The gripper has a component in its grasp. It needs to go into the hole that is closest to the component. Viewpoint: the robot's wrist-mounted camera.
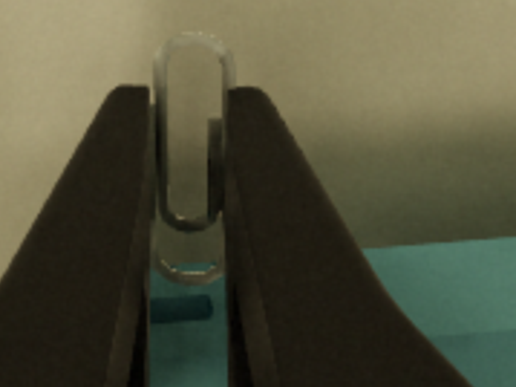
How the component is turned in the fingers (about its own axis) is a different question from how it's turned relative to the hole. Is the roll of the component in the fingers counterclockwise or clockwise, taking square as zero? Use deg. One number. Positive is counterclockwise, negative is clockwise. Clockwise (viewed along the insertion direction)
-5

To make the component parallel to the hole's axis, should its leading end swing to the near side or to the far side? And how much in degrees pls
1° to the far side

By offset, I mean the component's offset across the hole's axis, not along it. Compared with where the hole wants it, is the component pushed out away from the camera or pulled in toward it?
Pushed out

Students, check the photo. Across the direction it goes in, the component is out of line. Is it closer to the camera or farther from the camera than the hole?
Farther

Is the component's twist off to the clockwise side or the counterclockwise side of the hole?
clockwise

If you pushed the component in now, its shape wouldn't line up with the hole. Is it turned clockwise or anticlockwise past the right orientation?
It's turned clockwise past it.
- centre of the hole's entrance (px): (160, 310)
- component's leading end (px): (188, 284)
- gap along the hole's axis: 0.8 mm
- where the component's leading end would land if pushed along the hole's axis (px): (188, 290)
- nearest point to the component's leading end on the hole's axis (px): (160, 304)
